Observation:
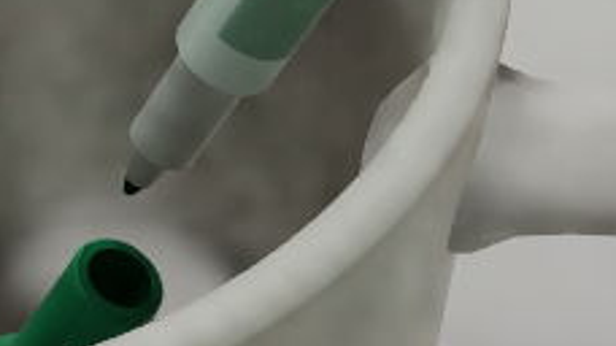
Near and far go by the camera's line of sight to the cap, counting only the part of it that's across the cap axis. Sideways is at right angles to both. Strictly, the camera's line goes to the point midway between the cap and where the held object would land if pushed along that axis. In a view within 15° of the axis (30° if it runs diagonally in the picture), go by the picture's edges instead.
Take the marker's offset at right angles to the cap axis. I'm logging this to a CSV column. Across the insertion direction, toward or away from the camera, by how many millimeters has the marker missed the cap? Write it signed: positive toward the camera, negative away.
-3.0

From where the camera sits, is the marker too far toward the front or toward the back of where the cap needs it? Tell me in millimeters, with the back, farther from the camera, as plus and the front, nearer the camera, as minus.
+3.0 mm

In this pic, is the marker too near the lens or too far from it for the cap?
Too far

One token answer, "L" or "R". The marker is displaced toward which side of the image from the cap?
L

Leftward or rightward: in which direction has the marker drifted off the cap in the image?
Leftward

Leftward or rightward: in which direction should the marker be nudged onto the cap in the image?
Rightward
